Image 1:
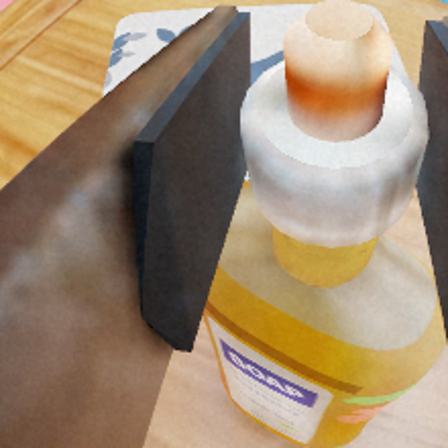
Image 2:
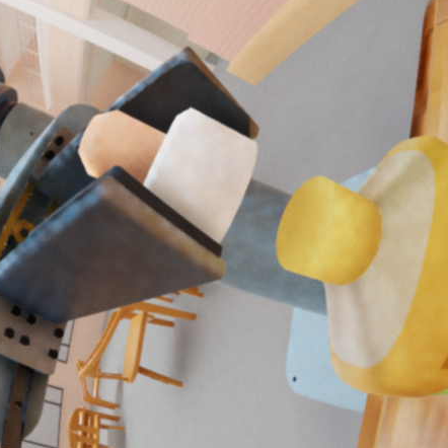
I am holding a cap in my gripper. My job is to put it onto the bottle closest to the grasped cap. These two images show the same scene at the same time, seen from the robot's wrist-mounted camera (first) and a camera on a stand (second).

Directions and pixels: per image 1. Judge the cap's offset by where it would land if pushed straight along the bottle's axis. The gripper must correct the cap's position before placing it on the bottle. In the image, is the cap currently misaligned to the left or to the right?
To the left
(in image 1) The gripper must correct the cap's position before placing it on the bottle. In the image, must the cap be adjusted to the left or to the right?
To the right
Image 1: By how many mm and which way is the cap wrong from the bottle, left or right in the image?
1 mm left
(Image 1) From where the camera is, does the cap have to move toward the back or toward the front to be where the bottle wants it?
back
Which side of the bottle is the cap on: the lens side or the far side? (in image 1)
the lens side
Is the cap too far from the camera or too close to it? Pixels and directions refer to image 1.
Too close to the camera, by 5 mm.
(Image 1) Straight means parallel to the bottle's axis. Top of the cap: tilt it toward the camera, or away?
Away
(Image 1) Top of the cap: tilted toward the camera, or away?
Toward
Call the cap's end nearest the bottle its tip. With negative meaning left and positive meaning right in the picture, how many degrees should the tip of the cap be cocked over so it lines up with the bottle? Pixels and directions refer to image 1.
-4°
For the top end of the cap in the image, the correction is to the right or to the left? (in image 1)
right
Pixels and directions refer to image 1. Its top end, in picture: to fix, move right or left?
right
